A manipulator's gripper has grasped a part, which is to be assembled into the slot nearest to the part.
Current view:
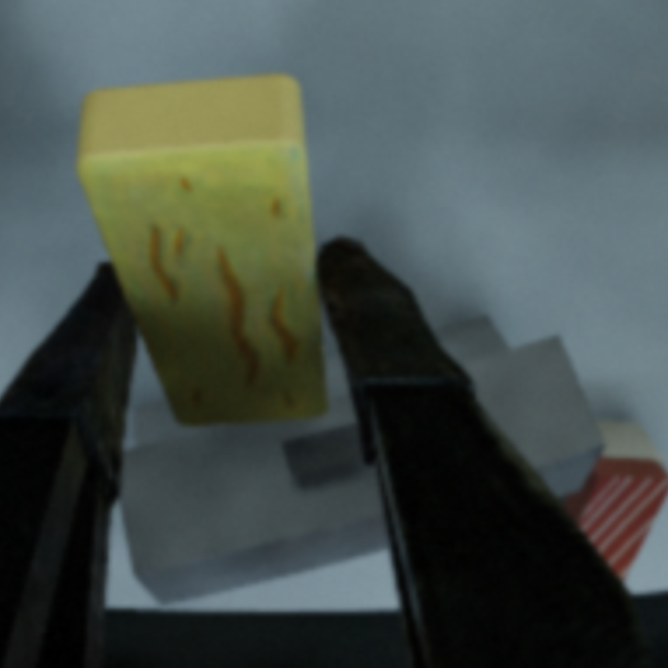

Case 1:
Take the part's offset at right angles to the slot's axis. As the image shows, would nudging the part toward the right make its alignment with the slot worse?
No

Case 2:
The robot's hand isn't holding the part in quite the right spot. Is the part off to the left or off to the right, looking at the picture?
It's off to the left.

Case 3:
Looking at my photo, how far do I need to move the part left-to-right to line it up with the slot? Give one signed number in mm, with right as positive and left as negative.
+17 mm

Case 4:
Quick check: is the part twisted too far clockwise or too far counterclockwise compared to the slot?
clockwise

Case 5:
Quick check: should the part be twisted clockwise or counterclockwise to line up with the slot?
counterclockwise
